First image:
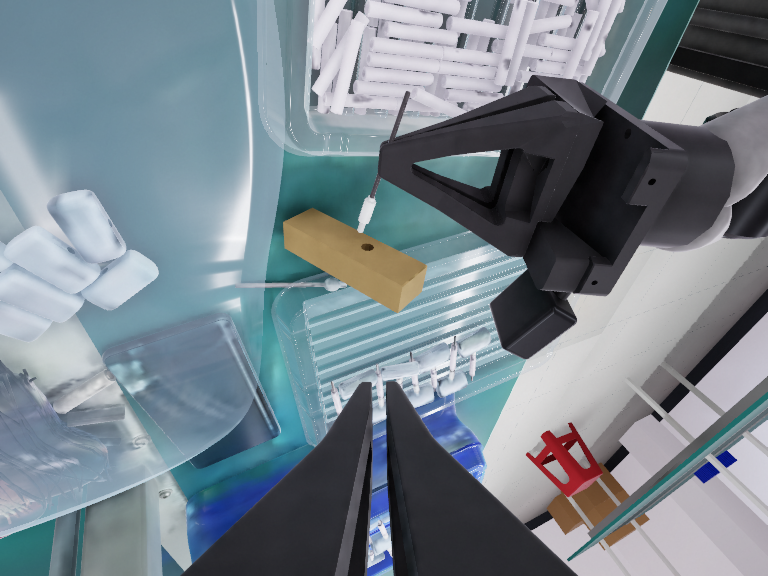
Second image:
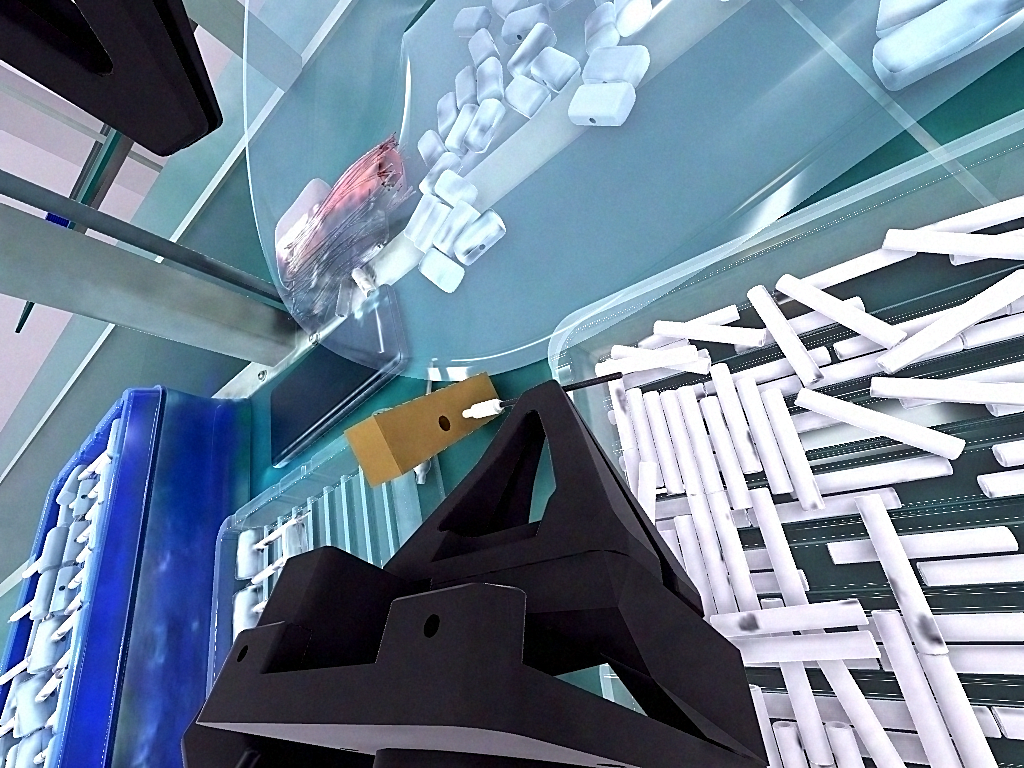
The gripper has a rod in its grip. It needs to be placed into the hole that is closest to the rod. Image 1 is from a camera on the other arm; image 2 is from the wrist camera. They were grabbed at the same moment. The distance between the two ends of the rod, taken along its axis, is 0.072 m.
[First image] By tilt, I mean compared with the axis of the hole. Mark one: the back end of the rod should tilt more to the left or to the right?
left

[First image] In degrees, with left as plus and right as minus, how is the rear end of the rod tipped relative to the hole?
-12°

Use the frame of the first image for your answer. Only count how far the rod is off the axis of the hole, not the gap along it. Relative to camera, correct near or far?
Near

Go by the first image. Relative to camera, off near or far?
Far

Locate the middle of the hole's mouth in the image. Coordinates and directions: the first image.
(367, 247)

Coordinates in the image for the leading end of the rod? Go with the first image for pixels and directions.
(359, 231)

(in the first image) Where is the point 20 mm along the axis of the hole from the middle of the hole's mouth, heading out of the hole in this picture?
(370, 213)

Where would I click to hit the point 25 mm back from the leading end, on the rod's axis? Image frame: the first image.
(374, 189)

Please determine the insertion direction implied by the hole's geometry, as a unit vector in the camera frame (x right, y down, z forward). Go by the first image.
[-0.11, 0.76, 0.64]

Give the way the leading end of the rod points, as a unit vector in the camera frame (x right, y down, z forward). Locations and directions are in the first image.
[-0.32, 0.72, 0.61]

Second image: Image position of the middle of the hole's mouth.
(444, 423)

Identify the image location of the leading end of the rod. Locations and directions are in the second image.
(464, 414)

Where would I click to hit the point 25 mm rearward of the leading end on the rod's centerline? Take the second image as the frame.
(509, 402)

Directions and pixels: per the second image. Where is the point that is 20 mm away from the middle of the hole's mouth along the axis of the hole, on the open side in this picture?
(481, 406)

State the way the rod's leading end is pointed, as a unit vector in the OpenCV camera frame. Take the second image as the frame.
[-0.76, 0.22, 0.62]

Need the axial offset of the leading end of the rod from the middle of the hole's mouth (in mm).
6.9

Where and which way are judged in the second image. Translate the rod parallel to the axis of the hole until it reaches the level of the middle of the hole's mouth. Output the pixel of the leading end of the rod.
(452, 419)

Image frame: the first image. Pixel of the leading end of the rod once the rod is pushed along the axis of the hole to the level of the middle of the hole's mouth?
(359, 242)

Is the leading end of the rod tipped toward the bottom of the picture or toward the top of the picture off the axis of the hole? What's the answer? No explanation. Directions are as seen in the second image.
Up

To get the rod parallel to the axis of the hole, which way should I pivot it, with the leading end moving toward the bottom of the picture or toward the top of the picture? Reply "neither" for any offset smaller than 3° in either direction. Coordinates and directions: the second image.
Down
